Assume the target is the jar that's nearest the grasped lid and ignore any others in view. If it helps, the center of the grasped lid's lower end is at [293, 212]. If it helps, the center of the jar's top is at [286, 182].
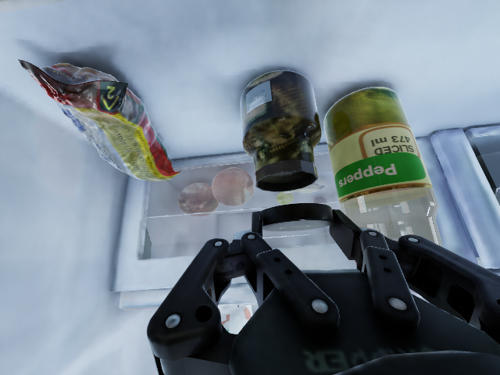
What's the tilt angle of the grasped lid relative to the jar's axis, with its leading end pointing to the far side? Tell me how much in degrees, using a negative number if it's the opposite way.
+1.4
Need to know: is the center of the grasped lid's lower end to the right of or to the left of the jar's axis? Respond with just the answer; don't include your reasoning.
right
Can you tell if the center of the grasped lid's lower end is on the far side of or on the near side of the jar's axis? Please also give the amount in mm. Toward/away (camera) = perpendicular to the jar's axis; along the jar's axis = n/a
Unclear from this view: probably between 1.0 mm to the far side and 13.0 mm to the far side. I'd look again from closer, or from another side.
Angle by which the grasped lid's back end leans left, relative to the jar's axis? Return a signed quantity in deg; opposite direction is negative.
+0.7
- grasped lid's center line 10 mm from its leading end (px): [294, 224]
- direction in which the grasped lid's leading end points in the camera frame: [-0.04, -0.94, 0.33]
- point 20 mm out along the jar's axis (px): [288, 205]
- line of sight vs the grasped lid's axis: 78.2°
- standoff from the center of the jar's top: 24.8 mm
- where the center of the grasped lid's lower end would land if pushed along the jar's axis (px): [289, 183]
